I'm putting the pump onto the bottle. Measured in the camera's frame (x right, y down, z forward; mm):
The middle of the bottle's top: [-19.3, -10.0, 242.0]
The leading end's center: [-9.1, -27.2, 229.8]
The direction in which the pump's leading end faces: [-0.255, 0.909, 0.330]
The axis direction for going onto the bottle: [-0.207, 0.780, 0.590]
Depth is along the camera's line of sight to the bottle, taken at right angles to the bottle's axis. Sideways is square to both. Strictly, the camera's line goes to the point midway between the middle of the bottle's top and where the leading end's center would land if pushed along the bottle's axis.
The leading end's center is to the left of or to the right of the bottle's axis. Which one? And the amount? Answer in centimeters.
Right, 0.56 cm

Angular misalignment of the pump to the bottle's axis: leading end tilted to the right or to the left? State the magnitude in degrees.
Left, 2.3°

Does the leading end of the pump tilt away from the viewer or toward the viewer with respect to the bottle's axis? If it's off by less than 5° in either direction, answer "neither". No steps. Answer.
Toward

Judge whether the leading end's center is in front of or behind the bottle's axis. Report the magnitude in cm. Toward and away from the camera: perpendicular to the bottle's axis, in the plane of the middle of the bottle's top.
Behind, 0.10 cm
